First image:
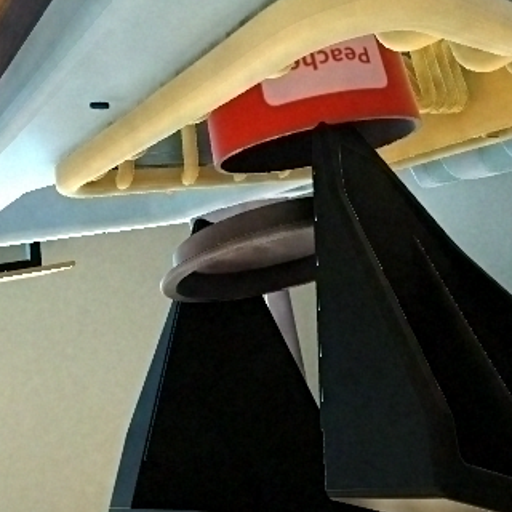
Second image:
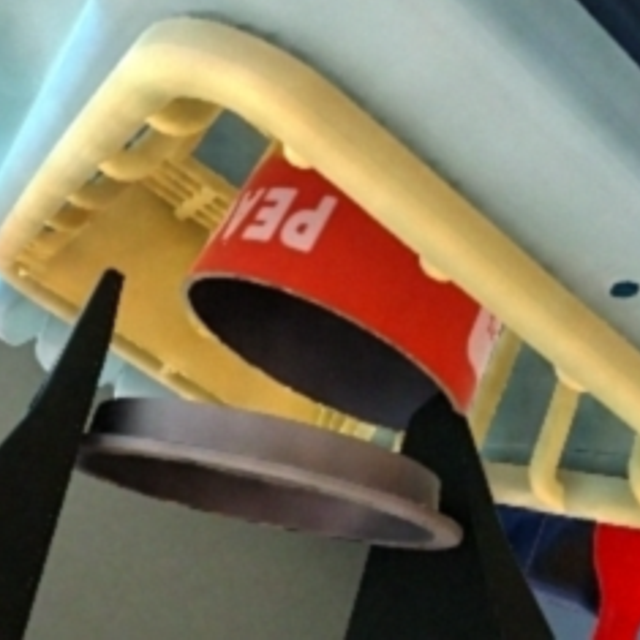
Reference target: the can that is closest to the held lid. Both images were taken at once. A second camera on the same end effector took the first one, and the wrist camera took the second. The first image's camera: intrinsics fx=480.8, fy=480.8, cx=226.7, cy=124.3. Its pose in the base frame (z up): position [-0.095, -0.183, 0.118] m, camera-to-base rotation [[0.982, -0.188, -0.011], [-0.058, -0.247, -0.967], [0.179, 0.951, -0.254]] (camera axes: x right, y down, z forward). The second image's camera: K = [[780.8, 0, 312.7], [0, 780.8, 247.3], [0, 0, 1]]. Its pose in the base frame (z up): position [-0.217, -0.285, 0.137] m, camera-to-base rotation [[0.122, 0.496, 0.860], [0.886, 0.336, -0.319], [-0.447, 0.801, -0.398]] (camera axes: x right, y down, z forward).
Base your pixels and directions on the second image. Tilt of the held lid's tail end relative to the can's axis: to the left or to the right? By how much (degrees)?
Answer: Right, 15°
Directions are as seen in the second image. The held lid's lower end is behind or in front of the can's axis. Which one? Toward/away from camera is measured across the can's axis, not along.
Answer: In front
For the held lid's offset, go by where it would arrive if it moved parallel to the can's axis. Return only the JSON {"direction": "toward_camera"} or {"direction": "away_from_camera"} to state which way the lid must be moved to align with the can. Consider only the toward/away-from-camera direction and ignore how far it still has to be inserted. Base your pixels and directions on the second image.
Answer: {"direction": "away_from_camera"}
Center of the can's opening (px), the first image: (315, 148)
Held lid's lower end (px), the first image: (274, 238)
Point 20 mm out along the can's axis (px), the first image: (331, 214)
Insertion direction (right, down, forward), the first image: [-0.18, -0.95, 0.25]
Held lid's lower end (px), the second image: (267, 451)
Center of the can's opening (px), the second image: (317, 359)
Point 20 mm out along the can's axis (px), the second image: (270, 449)
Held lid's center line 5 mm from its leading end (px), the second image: (260, 482)
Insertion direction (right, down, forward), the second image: [0.45, -0.80, 0.40]
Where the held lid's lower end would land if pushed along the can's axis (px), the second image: (329, 332)
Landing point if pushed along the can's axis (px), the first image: (258, 156)
